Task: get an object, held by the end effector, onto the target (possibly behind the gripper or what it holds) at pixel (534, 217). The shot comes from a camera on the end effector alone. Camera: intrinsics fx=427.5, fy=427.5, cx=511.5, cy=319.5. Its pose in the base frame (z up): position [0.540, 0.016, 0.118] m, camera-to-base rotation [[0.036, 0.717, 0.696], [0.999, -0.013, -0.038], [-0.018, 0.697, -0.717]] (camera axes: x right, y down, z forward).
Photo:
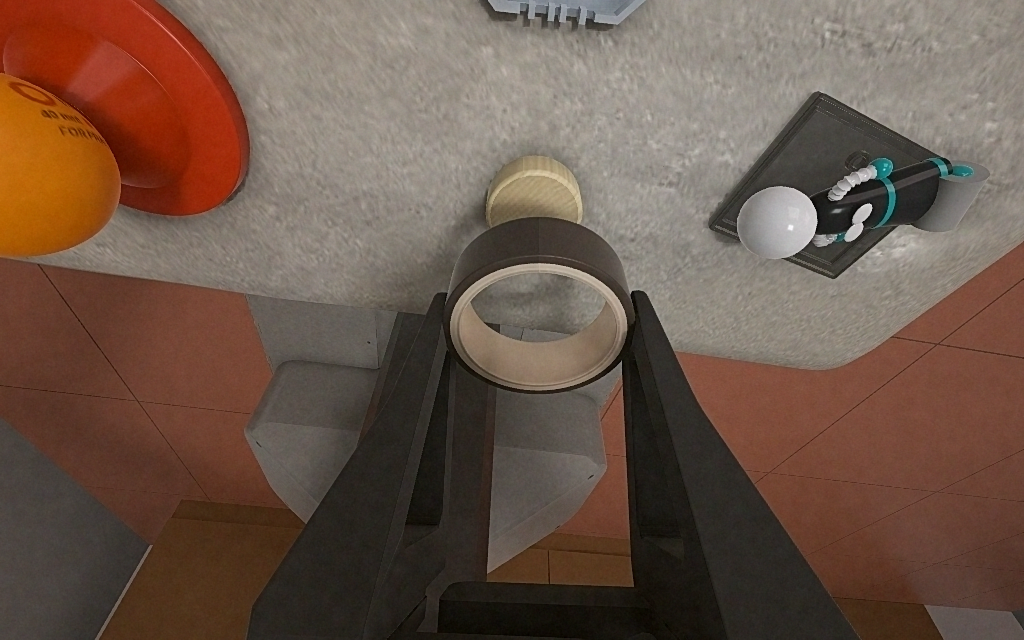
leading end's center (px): (537, 293)
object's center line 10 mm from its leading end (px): (537, 317)
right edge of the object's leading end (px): (625, 291)
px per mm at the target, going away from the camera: 2.7
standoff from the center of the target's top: 34 mm
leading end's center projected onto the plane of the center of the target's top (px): (535, 228)

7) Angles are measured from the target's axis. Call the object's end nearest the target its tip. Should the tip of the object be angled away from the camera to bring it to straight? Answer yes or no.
no

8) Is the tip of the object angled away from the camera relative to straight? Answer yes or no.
yes

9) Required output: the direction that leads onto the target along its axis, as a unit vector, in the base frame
[0.00, 0.00, -1.00]

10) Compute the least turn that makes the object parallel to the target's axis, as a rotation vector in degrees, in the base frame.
[-1, 2, 0]

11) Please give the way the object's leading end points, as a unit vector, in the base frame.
[0.03, 0.02, -1.00]

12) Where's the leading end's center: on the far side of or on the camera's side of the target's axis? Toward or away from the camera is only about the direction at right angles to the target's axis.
far side

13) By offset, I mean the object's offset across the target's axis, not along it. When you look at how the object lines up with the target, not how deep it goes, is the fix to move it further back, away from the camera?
No
